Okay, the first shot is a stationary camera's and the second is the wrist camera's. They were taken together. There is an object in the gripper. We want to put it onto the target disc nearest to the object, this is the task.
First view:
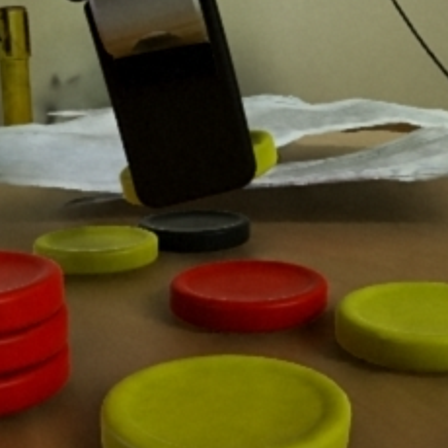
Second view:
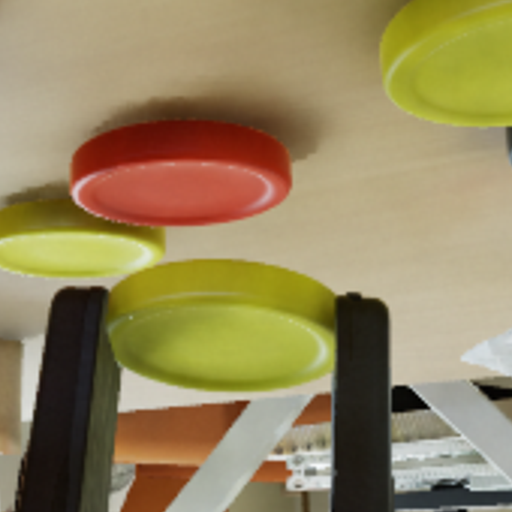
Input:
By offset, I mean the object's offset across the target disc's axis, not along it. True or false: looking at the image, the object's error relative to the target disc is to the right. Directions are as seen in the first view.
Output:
False
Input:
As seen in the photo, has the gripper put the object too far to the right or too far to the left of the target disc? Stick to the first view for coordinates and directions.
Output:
It has put it too far to the left.
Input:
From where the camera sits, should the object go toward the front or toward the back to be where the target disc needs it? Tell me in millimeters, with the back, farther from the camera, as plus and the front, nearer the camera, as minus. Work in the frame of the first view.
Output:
-5.5 mm
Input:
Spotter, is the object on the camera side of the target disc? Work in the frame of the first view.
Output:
No
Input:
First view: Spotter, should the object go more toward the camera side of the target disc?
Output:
Yes
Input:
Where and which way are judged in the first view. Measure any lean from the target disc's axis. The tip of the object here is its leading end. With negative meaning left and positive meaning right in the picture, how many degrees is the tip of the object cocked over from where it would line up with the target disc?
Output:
12°
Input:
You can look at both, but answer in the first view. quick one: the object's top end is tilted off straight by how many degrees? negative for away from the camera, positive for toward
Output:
+5°
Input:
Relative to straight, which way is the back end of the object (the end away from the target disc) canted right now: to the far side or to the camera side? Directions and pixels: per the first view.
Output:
Camera side
